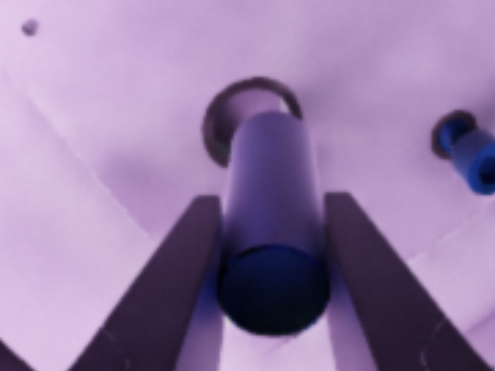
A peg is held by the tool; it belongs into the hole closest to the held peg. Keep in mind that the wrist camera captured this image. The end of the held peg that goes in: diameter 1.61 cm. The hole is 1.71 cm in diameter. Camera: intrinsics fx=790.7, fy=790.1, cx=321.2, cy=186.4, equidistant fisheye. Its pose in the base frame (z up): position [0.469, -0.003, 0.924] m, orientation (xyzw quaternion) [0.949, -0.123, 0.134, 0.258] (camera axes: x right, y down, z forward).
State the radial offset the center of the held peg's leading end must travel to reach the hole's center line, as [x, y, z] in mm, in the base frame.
[-0.8, -1.4, 0.0]
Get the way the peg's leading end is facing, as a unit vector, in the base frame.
[0.25, -0.07, -0.96]
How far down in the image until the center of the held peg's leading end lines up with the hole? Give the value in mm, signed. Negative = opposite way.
1.5
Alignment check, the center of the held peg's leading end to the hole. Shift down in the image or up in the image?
Down
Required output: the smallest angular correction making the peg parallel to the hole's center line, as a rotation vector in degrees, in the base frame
[4, 15, 0]
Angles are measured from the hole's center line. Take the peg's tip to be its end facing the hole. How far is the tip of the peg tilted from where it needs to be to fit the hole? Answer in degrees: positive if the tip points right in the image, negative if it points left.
+15°
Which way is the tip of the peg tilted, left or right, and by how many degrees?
Right, 15 degrees
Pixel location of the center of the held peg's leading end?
(272, 147)
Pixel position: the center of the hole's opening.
(252, 127)
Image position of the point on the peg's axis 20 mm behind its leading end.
(273, 196)
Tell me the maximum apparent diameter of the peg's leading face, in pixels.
82
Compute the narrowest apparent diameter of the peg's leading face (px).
74
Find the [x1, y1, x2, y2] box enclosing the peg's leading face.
[231, 109, 314, 184]
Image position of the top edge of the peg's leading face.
(271, 109)
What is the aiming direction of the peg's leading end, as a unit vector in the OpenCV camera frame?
[-0.06, -0.46, 0.89]
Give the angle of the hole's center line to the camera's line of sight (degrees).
27
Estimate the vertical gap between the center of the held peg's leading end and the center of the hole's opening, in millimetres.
14.1
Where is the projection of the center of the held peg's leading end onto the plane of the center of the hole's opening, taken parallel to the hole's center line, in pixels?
(255, 120)
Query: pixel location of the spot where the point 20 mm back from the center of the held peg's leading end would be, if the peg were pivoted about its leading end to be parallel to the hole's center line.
(303, 195)
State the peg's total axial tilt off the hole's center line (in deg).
15
